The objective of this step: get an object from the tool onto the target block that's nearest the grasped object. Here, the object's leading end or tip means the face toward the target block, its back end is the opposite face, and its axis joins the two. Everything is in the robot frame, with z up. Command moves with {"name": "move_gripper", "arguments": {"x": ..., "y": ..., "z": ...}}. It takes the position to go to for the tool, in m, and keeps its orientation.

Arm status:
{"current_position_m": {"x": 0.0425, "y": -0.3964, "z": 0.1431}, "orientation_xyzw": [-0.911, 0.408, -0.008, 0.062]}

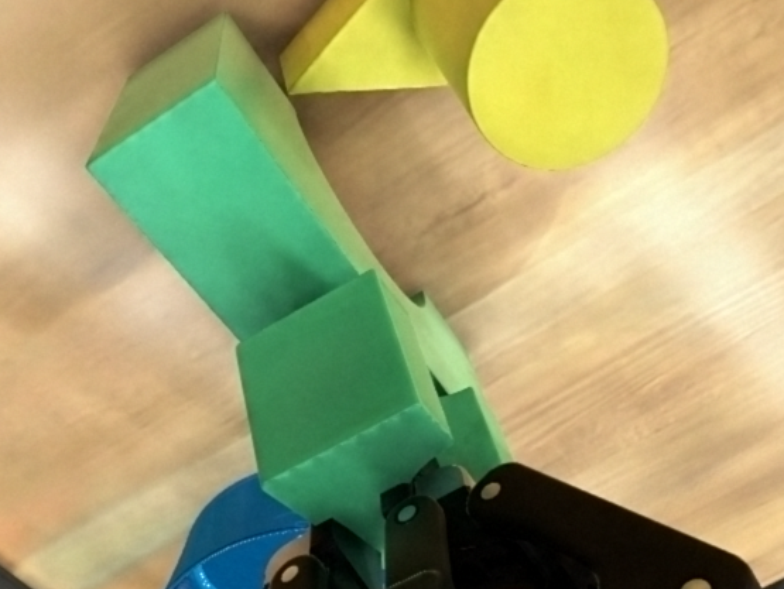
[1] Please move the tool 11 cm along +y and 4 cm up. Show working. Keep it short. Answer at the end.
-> Now at {"x": 0.0425, "y": -0.3964, "z": 0.1431}
Move by {"x": 0.0000, "y": 0.1100, "z": 0.0400}
x: 0.0425 + 0.0000 = 0.0425
y: -0.3964 + 0.1100 = -0.2864
z: 0.1431 + 0.0400 = 0.1831
Answer: {"name": "move_gripper", "arguments": {"x": 0.0425, "y": -0.2864, "z": 0.1831}}
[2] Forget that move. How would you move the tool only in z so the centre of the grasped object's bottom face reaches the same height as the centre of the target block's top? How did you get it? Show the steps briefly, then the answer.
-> Now at {"x": 0.0425, "y": -0.3964, "z": 0.1431}
Move by {"x": 0.0000, "y": 0.0000, "z": -0.0135}
x: 0.0425 + 0.0000 = 0.0425
y: -0.3964 + 0.0000 = -0.3964
z: 0.1431 - 0.0135 = 0.1296
Answer: {"name": "move_gripper", "arguments": {"x": 0.0425, "y": -0.3964, "z": 0.1296}}
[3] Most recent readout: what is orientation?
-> [-0.911, 0.408, -0.008, 0.062]
